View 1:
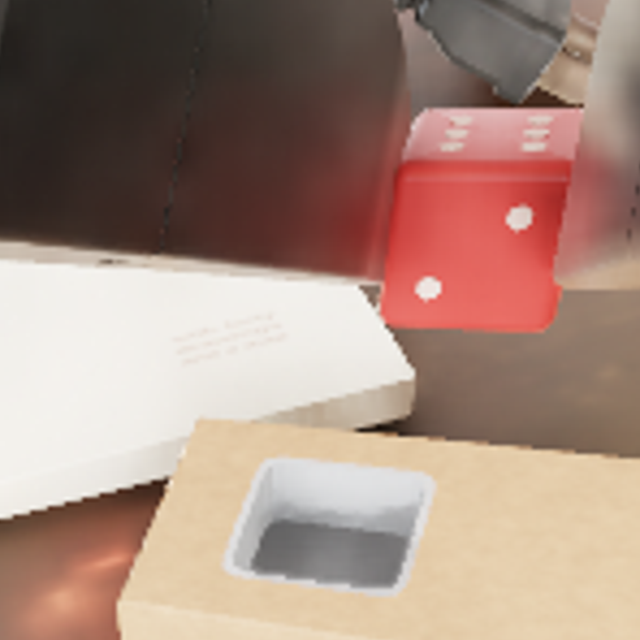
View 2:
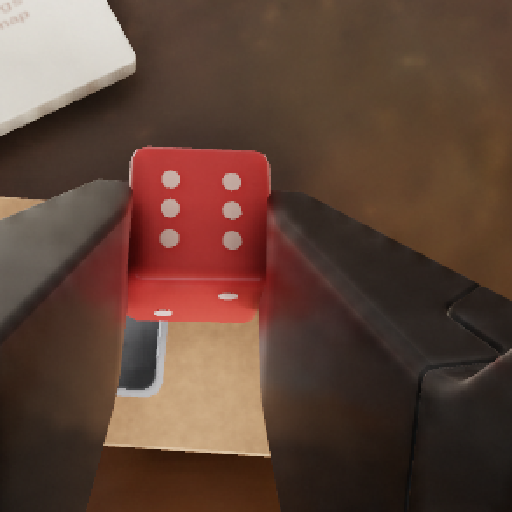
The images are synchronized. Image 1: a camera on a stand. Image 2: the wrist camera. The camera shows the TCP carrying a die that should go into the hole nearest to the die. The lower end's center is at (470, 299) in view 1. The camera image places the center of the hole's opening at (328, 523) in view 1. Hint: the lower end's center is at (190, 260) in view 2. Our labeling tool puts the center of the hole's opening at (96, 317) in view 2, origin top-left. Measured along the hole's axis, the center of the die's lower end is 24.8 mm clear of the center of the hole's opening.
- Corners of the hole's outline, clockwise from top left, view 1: (268, 460), (429, 478), (396, 593), (227, 568)
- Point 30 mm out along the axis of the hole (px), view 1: (341, 269)
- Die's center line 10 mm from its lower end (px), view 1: (488, 183)
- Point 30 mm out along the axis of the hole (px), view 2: (90, 286)
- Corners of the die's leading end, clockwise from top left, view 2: (128, 196), (253, 201), (256, 327), (122, 323)
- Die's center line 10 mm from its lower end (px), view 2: (197, 225)
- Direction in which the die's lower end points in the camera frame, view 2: [-0.07, 0.55, 0.83]
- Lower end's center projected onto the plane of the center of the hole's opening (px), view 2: (178, 289)
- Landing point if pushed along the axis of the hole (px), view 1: (441, 507)
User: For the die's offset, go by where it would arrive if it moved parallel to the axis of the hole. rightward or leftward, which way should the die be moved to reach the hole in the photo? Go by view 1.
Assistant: leftward
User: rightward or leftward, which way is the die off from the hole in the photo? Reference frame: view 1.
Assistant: rightward
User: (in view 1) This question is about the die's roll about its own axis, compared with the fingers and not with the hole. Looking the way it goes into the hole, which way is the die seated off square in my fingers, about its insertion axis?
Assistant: Counterclockwise
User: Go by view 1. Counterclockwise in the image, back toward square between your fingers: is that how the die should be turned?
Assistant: No
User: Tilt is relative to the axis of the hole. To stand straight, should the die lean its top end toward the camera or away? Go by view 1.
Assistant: toward
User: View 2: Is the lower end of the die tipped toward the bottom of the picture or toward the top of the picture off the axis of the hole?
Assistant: Down
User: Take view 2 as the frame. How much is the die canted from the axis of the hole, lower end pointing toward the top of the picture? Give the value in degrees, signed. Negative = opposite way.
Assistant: -11
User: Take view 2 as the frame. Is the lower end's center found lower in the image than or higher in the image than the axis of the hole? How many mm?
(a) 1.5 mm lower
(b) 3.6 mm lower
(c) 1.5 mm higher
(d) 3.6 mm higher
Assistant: d
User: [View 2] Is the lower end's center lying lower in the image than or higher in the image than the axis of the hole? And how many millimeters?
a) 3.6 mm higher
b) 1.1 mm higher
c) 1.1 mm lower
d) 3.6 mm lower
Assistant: a
